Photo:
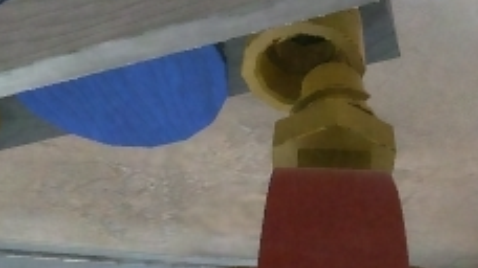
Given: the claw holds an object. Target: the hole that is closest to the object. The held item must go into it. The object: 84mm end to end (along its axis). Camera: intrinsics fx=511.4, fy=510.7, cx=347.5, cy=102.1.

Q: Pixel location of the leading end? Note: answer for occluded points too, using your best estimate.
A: x=333, y=83
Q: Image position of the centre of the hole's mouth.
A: x=303, y=72
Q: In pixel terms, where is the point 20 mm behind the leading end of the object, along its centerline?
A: x=332, y=141
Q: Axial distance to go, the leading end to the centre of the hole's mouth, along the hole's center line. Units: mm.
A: 0.8 mm
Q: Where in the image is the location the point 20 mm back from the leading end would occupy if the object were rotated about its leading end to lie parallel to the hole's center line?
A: x=334, y=145
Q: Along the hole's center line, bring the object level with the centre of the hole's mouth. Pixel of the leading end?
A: x=333, y=81
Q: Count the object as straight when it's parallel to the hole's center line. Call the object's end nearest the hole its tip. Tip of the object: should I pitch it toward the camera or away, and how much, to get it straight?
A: Toward, 3°
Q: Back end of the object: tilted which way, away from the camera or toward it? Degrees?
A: Toward the camera, 3°
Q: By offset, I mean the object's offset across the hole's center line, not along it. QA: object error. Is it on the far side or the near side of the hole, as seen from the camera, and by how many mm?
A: Far side, 2.8 mm
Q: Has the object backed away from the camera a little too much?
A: Yes
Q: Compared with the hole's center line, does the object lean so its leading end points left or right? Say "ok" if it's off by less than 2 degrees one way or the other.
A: ok
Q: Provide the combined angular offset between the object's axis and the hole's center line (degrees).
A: 3
